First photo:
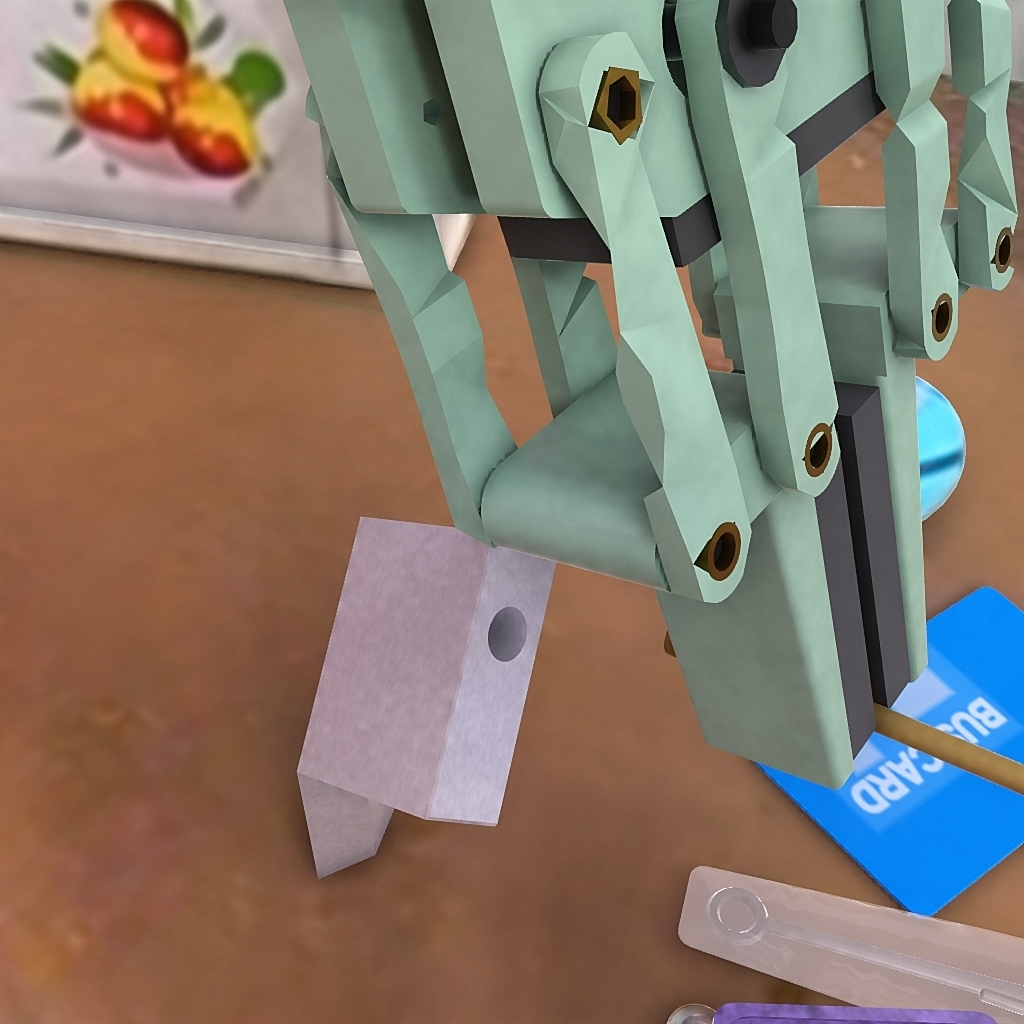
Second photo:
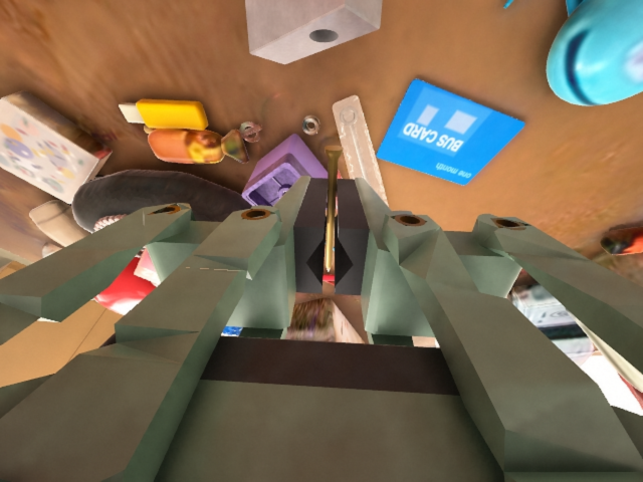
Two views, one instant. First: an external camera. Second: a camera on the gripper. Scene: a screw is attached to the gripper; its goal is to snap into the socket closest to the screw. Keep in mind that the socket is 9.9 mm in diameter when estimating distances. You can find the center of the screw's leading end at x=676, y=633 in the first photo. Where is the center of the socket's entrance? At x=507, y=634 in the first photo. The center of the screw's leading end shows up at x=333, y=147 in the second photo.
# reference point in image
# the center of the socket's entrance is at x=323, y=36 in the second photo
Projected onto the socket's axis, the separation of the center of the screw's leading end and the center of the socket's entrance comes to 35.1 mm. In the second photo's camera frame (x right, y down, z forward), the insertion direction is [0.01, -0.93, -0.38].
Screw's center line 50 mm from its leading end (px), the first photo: x=989, y=765
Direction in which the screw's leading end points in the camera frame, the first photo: [-0.77, -0.30, 0.56]
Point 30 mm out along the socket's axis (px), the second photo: x=322, y=133
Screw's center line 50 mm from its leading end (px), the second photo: x=329, y=247
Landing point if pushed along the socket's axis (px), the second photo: x=337, y=32
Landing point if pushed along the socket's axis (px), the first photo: x=517, y=605
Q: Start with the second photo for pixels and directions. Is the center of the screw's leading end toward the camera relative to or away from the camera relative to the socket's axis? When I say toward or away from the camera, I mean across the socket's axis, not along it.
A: Toward
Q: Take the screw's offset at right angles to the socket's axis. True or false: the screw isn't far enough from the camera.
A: True
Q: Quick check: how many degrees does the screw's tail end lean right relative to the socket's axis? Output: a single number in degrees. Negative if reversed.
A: -0.5
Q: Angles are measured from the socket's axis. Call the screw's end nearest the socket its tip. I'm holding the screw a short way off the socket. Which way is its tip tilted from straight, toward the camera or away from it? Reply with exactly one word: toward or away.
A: toward
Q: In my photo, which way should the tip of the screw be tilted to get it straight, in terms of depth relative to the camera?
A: Away from the camera
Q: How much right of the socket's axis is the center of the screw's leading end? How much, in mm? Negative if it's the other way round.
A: +4
